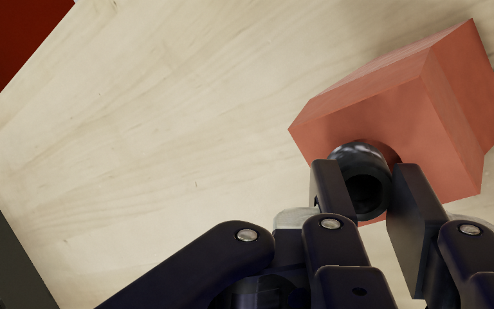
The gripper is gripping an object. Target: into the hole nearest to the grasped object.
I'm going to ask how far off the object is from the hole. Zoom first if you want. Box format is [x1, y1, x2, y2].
[290, 60, 440, 210]
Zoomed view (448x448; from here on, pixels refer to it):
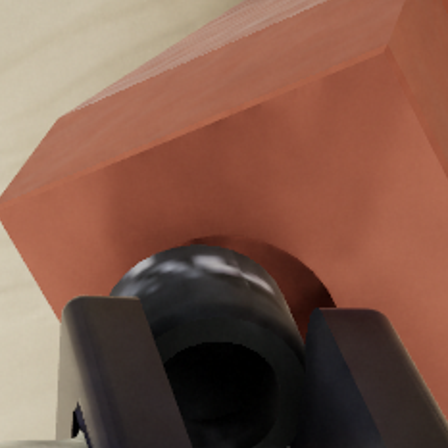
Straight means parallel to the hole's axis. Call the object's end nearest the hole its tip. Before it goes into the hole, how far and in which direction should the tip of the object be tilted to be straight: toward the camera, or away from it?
13° toward the camera
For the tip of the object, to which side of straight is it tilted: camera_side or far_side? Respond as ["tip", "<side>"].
["tip", "far_side"]
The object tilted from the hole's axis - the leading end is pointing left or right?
Left
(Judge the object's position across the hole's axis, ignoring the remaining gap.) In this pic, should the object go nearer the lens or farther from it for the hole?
Farther
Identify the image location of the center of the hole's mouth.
(233, 329)
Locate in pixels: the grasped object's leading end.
(192, 332)
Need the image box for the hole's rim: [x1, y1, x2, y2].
[129, 235, 342, 418]
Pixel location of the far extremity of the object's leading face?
(162, 413)
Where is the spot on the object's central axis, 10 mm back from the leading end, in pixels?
(204, 372)
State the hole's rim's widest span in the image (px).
217
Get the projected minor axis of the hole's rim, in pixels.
179
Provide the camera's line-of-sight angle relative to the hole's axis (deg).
32
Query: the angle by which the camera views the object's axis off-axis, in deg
25
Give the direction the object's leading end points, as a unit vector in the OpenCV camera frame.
[0.05, -0.39, 0.92]
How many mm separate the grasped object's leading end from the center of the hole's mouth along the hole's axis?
7.0 mm
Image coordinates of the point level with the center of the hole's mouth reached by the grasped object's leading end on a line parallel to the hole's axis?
(207, 300)
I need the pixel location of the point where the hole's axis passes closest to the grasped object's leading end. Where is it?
(219, 361)
